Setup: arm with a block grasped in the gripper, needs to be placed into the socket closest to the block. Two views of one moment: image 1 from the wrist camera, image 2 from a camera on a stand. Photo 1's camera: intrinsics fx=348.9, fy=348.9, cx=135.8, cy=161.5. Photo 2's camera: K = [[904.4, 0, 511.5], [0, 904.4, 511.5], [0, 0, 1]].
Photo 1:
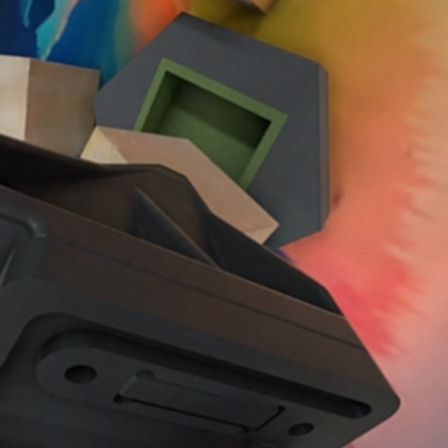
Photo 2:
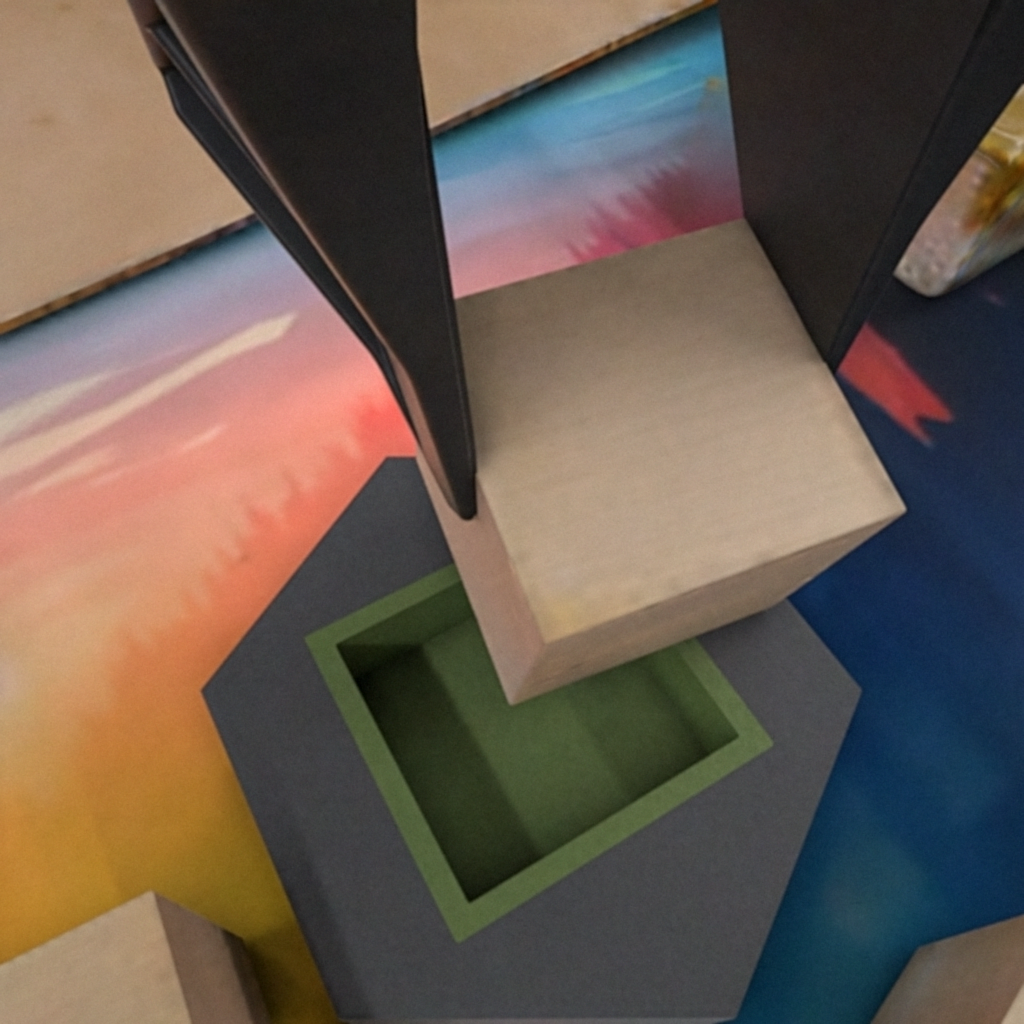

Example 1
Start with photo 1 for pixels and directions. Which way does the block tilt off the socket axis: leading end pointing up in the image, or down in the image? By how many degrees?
Down, 10 deg

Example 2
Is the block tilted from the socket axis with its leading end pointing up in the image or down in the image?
Down

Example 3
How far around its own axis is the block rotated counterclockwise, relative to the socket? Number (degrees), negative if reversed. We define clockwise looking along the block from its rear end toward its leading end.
-9

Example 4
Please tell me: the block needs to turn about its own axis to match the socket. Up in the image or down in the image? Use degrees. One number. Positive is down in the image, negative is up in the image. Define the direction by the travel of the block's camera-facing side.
-9

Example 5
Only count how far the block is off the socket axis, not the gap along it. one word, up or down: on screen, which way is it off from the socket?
down

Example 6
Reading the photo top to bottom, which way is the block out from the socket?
Toward the bottom

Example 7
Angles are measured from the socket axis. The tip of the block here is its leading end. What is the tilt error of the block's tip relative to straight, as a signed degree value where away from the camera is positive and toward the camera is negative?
-6°

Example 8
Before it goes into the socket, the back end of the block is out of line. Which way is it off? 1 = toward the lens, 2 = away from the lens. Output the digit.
2
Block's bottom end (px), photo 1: (192, 225)
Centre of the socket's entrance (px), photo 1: (187, 151)
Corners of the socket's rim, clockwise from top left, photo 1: (165, 69), (272, 121), (209, 235), (122, 173)
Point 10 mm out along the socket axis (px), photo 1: (177, 152)
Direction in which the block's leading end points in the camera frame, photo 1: [0.69, 0.04, 0.72]
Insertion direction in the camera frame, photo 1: [0.56, -0.09, 0.82]
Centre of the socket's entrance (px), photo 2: (532, 689)
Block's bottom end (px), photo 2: (592, 531)
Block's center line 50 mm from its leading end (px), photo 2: (644, 429)
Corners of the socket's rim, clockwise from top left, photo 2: (334, 644), (582, 519), (740, 736), (468, 904)
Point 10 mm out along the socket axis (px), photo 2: (533, 670)
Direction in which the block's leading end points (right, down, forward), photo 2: [-0.09, 0.35, 0.93]
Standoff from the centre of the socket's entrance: 8 mm
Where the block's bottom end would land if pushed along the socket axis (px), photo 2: (589, 548)
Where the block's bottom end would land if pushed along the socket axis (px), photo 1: (199, 221)
